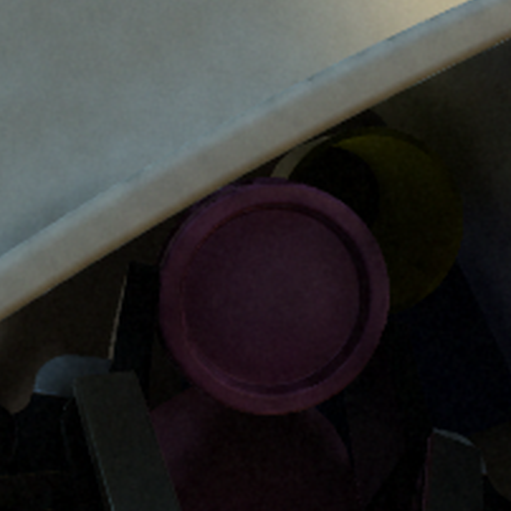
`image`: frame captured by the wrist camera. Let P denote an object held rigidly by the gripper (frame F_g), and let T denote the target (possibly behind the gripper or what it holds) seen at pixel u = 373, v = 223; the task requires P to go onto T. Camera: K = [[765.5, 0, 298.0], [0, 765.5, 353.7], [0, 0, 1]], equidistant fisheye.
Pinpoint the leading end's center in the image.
(268, 294)
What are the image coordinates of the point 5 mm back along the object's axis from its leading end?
(273, 298)
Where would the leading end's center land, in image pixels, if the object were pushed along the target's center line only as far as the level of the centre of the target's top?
(260, 280)
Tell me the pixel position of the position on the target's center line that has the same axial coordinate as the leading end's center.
(390, 233)
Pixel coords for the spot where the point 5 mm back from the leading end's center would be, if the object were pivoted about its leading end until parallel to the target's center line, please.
(271, 300)
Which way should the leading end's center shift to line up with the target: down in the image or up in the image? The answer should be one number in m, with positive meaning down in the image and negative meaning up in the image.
-0.012
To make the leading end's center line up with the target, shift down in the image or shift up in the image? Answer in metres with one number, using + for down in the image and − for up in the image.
-0.012
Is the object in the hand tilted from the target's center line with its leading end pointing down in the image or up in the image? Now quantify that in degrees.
5° down
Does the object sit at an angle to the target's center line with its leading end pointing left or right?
left
